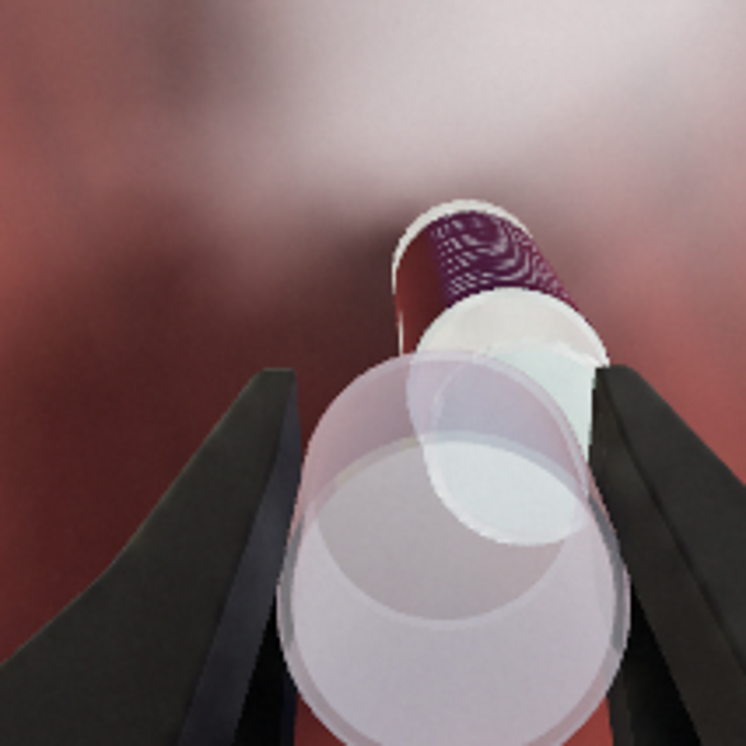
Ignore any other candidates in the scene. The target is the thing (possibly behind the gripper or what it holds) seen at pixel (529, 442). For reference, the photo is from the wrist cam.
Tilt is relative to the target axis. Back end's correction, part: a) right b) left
a
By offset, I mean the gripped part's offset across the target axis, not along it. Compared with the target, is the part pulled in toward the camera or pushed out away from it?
Pulled in
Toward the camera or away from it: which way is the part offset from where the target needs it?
Toward
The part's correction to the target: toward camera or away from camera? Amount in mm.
Away from camera, 7 mm.
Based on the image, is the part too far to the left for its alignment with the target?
Yes
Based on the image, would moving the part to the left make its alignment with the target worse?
Yes
